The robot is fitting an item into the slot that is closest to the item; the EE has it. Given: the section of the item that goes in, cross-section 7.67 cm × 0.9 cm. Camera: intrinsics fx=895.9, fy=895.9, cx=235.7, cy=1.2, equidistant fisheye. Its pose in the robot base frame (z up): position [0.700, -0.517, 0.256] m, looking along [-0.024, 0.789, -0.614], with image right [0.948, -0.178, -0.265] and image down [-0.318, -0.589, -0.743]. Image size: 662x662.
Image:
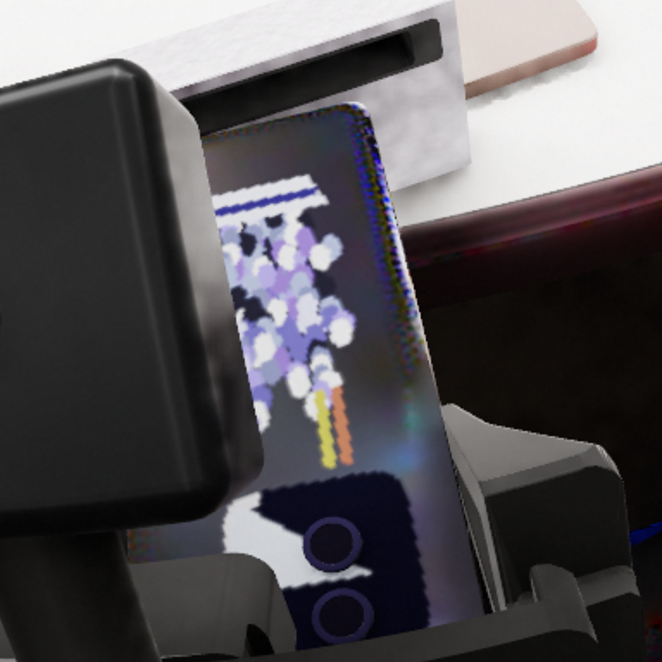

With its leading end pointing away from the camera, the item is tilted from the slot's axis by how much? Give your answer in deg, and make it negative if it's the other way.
-2

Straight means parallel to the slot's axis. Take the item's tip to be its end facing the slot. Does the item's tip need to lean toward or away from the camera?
It needs to lean away from the camera.

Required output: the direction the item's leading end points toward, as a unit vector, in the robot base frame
[0.11, 0.99, 0.04]

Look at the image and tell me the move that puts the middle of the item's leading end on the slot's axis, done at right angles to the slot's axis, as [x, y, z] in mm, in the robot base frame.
[15.9, 0.0, 6.8]

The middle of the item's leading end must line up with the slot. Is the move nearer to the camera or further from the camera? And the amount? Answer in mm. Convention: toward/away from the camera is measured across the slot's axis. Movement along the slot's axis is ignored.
nearer, 7.6 mm

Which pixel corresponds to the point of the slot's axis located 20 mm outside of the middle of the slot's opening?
(299, 135)

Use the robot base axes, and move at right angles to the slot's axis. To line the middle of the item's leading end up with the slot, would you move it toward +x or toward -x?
+x

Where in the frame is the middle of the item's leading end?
(244, 134)

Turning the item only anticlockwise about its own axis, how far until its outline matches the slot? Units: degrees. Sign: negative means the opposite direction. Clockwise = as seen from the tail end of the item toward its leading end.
0

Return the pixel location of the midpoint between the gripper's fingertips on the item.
(283, 464)

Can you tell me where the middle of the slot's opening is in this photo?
(284, 89)

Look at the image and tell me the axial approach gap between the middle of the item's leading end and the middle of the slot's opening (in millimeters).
6.3 mm

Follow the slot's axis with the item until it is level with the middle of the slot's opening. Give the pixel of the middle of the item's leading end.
(240, 120)

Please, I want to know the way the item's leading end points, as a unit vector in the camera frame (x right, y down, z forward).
[-0.08, -0.65, 0.76]

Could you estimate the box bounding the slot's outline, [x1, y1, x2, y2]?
[147, 29, 415, 144]

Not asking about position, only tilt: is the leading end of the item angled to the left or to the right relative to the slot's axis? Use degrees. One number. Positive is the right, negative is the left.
6
